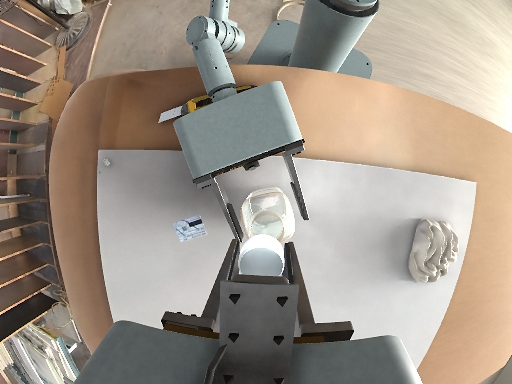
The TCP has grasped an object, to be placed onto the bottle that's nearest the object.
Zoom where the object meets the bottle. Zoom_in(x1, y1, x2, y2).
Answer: zoom_in(200, 210, 300, 310)
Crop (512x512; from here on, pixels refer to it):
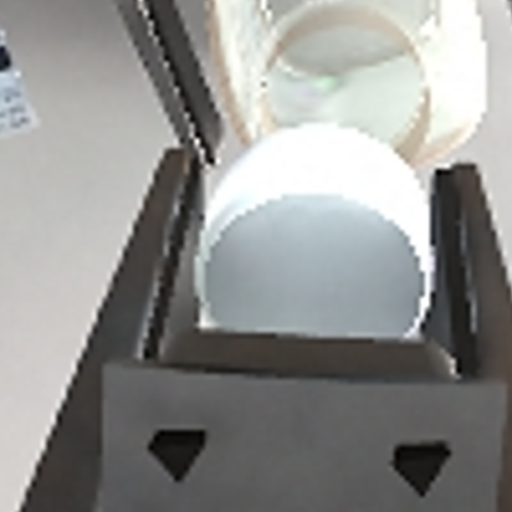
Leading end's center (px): [317, 223]
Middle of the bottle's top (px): [345, 111]
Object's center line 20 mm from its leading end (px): [313, 286]
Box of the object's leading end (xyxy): [209, 125, 427, 312]
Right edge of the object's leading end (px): [427, 224]
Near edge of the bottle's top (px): [346, 25]
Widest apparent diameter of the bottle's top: 173 px
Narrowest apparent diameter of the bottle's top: 163 px
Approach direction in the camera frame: [0.04, -0.09, 1.00]
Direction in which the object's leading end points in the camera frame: [0.06, -0.25, 0.97]
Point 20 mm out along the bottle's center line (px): [346, 140]

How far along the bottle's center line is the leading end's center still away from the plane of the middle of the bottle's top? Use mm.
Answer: Unclear when looking along the axis: about 17 to 41 mm. A side view would help.
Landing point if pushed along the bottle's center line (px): [320, 175]

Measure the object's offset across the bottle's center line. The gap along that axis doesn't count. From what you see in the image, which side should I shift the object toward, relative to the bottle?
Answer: The right

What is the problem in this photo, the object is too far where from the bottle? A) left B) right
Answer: A

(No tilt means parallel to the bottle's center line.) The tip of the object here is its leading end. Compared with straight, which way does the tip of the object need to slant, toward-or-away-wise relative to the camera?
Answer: Away from the camera

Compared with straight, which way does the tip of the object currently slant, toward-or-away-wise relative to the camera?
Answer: Toward the camera

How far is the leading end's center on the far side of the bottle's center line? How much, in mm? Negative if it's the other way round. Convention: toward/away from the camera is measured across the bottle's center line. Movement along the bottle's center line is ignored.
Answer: 13.0
